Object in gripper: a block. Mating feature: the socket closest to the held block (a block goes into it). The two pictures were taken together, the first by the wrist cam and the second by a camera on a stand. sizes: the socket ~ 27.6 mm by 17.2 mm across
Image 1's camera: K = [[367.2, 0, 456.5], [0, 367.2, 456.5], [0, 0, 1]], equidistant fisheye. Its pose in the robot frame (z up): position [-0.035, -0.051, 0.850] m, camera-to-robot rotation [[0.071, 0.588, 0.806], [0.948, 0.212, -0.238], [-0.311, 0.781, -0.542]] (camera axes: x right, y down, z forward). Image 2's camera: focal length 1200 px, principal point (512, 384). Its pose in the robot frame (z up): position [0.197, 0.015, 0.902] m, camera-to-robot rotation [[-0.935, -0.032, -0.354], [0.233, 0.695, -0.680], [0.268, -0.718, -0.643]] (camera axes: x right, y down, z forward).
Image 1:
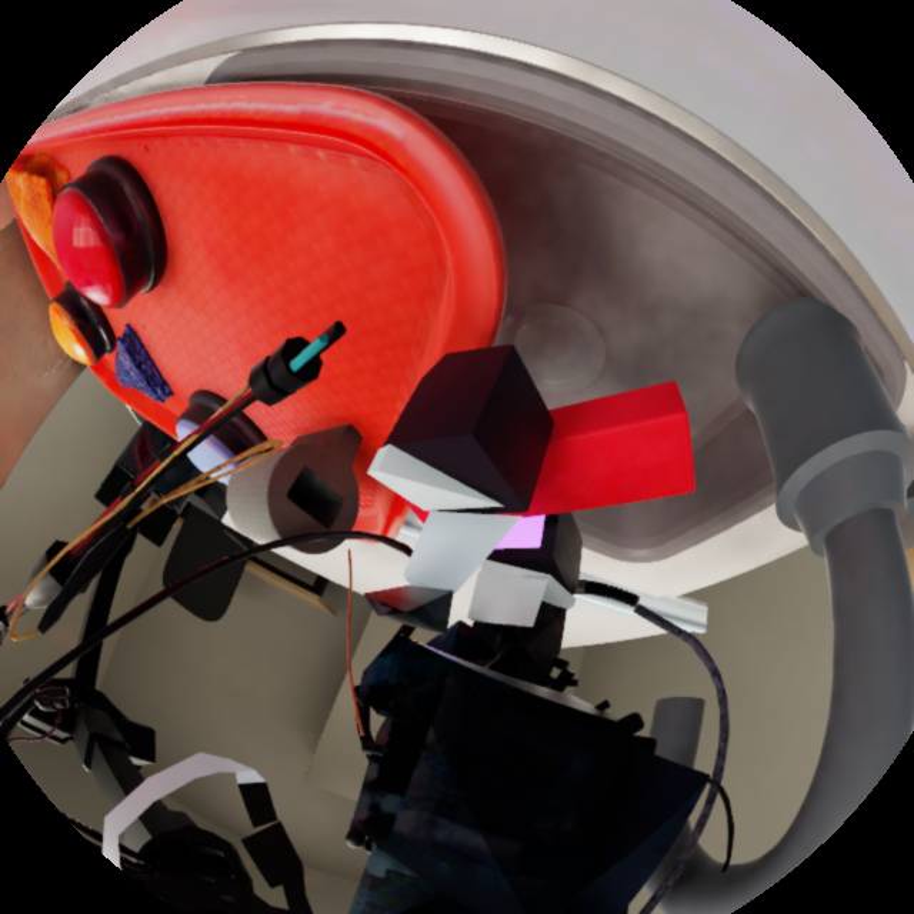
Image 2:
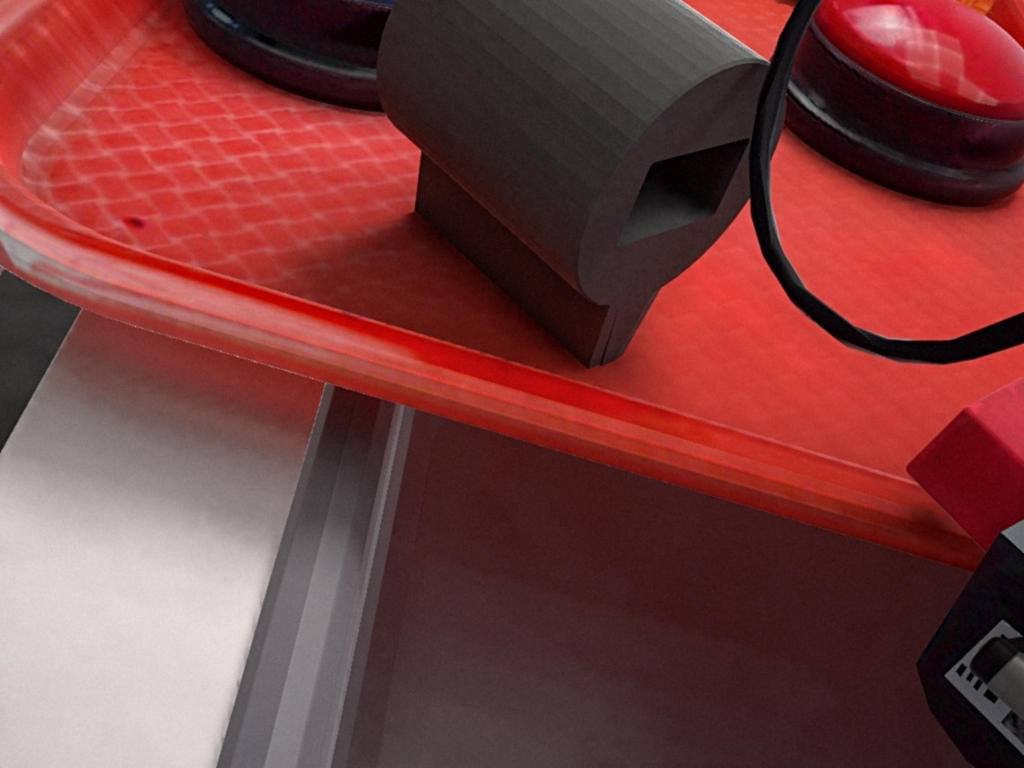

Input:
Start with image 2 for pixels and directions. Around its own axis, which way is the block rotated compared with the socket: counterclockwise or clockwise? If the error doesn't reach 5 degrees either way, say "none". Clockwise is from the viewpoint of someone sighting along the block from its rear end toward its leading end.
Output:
clockwise
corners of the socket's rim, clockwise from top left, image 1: (305, 464), (345, 500), (329, 530), (285, 496)
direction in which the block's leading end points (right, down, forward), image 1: [-0.84, 0.18, 0.52]
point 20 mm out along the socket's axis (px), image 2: (769, 258)
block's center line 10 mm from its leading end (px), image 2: (1013, 468)
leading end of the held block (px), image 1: (414, 488)
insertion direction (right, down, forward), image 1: [-0.81, 0.08, 0.58]
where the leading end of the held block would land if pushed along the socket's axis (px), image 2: (688, 199)
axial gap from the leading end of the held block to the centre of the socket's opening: 60.3 mm
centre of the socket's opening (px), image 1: (317, 498)
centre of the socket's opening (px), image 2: (685, 191)
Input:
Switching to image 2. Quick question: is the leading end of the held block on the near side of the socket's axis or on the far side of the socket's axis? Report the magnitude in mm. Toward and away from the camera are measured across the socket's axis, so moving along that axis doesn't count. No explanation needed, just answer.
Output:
far side, 3.0 mm
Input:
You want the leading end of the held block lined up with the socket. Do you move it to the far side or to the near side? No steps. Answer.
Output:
near side
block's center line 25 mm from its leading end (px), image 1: (480, 476)
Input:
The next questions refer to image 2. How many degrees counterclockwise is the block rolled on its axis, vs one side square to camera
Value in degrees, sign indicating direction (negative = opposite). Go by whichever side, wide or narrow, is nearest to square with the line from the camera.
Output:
24
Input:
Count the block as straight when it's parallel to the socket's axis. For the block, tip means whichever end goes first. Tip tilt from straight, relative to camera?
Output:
4° toward the camera.
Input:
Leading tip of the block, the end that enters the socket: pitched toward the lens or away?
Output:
Toward the lens
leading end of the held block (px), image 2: (964, 420)
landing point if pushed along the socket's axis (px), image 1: (316, 491)
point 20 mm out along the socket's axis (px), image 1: (342, 498)
